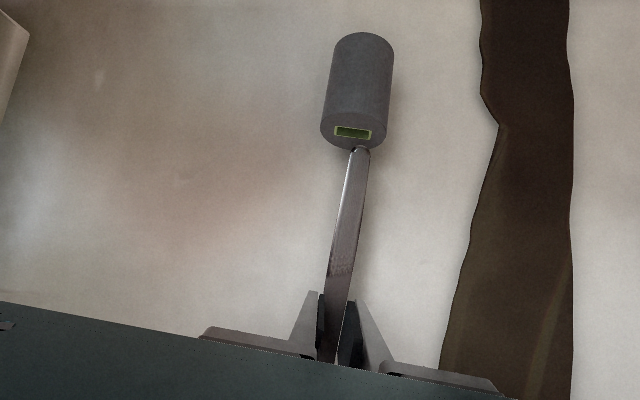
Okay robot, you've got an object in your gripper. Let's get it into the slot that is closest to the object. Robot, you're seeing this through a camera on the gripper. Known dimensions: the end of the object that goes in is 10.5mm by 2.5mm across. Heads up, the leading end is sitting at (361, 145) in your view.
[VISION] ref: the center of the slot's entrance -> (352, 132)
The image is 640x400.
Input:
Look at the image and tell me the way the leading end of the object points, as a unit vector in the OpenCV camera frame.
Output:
[0.17, -0.95, 0.26]

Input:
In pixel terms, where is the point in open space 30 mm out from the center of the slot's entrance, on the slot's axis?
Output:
(344, 192)

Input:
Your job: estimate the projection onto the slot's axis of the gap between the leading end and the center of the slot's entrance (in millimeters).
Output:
1.3

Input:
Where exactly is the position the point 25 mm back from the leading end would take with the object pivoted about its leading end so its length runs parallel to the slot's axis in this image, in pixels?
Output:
(355, 193)

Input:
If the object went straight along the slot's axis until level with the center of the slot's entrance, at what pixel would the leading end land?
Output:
(362, 142)

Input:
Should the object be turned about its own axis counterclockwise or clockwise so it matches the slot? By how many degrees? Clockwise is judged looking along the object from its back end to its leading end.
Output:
2° counterclockwise

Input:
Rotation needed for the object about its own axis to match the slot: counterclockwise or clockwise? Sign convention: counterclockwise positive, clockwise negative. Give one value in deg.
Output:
2

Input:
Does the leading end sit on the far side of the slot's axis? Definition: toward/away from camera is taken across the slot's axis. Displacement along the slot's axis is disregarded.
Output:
Yes

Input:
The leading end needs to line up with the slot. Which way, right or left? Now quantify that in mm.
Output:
4.9 mm left

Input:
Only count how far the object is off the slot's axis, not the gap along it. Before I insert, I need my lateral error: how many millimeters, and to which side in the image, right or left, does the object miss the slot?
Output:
4.9 mm, right

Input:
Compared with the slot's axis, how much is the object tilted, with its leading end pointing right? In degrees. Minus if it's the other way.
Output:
1

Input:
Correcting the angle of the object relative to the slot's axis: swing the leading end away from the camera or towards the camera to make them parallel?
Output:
Away

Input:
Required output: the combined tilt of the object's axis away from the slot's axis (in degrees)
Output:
9
